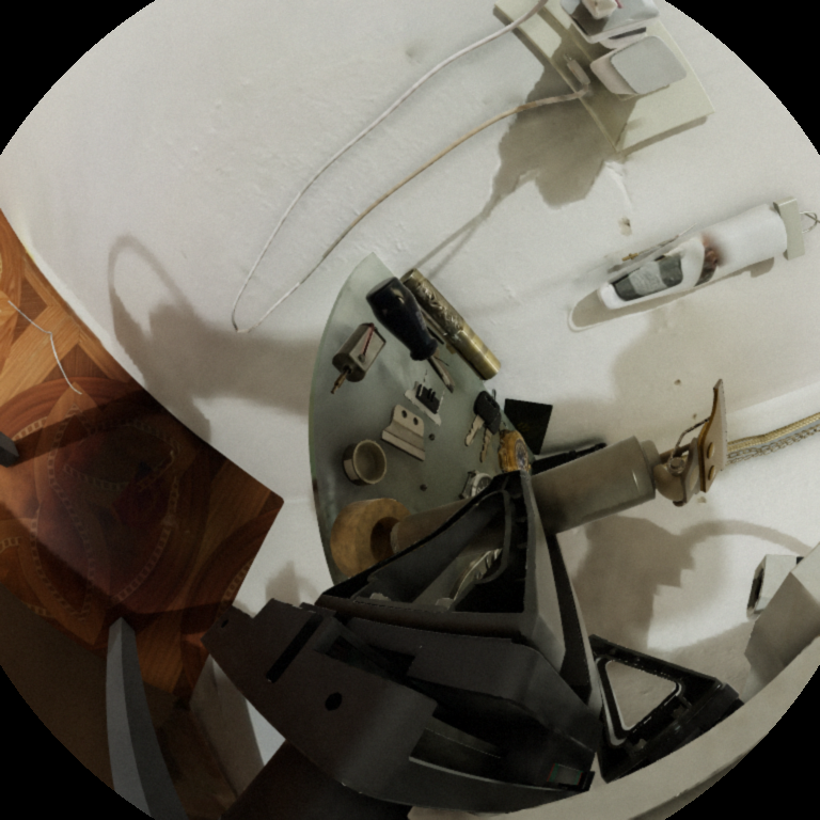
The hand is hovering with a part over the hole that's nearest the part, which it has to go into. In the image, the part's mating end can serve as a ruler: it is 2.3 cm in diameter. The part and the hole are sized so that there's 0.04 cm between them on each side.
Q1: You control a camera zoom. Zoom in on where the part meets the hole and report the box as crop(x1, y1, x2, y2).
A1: crop(310, 390, 570, 650)
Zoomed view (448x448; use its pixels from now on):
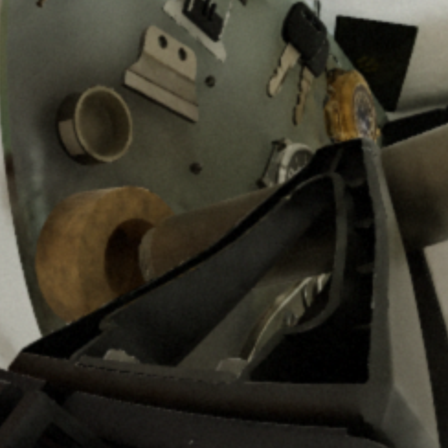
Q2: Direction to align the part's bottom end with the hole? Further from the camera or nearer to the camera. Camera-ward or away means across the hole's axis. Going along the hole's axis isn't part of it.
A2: Nearer
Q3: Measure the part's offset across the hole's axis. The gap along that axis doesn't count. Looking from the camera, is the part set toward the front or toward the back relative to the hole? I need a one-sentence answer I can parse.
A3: It is set toward the back.
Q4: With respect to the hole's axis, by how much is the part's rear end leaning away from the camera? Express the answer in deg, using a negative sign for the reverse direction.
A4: 4
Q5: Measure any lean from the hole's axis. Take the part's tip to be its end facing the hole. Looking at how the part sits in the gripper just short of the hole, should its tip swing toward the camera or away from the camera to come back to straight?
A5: Its tip should swing 4° away from the camera.
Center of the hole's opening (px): (137, 261)
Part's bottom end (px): (161, 262)
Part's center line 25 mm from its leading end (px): (240, 244)
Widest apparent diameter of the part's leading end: 70 px
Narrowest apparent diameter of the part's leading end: 45 px
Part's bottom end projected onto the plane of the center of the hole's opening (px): (145, 262)
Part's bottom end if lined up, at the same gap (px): (153, 261)
